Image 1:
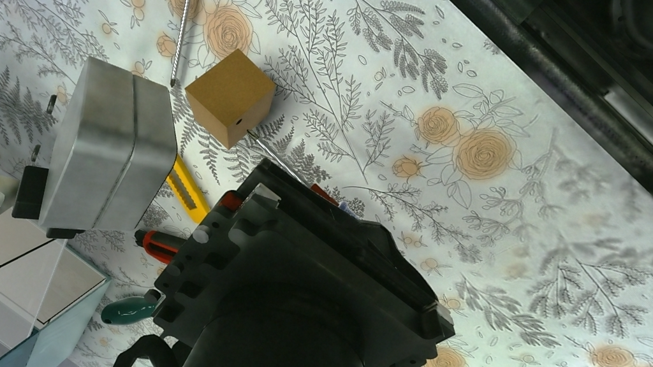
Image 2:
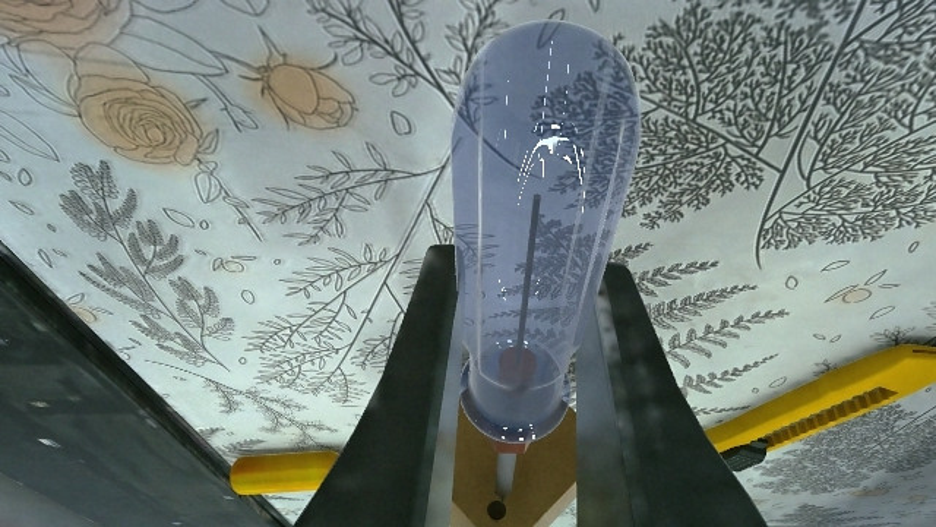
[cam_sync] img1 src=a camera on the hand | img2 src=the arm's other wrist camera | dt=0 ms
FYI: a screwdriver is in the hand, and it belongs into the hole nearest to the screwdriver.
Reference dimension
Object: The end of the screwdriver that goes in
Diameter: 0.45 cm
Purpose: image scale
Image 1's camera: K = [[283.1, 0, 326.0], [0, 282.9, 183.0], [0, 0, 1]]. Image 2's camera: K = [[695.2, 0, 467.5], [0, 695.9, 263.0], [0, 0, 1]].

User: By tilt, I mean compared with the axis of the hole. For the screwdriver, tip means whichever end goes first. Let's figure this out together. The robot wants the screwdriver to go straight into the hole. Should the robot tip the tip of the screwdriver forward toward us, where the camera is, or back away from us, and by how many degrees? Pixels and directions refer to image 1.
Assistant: Forward toward us, 2.2 degrees.

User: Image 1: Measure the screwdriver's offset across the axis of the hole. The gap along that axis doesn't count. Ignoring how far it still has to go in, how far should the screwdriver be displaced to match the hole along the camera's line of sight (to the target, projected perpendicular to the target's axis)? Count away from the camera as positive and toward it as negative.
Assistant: -2.5 mm

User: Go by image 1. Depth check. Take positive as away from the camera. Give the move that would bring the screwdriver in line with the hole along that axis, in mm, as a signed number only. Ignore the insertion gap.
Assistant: -2.5

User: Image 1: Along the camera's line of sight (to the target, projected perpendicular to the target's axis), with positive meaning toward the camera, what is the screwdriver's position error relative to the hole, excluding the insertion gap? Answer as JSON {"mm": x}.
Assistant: {"mm": -2.5}
